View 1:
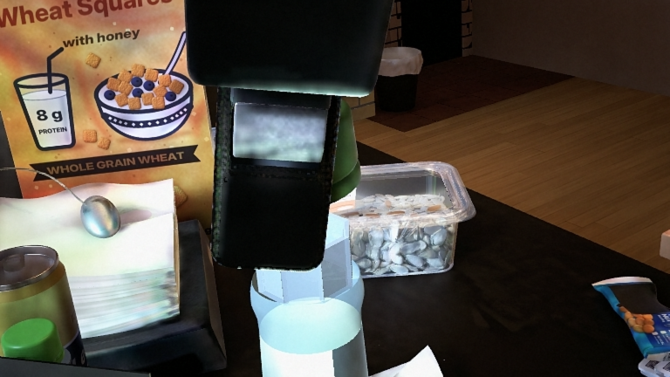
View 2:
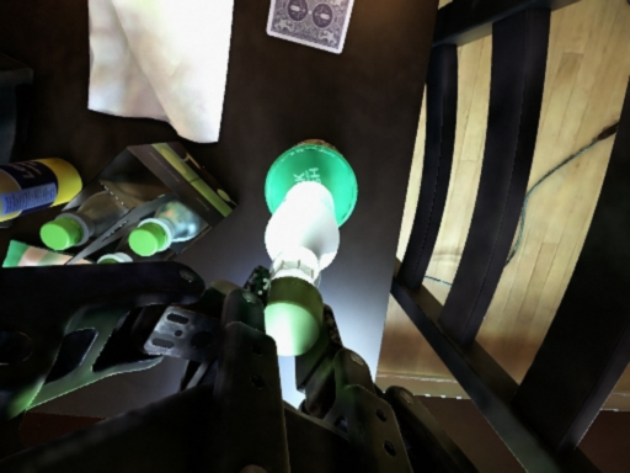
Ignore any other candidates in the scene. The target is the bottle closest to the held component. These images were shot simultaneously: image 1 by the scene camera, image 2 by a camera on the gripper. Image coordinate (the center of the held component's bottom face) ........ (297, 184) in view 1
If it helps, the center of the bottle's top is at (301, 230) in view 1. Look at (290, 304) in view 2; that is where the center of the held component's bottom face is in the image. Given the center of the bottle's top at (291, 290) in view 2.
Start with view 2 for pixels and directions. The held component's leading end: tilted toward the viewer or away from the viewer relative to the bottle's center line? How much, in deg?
5° toward
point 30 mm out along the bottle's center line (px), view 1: (288, 99)
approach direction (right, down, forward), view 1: [0.07, 0.92, 0.39]
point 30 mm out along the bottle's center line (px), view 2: (283, 331)
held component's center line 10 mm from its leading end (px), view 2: (287, 319)
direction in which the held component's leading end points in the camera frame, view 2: [0.05, -0.42, 0.91]
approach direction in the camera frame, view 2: [0.03, -0.33, 0.94]
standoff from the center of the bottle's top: 11 mm
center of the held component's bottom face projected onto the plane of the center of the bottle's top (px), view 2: (293, 290)
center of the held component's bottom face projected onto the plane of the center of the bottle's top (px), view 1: (302, 231)
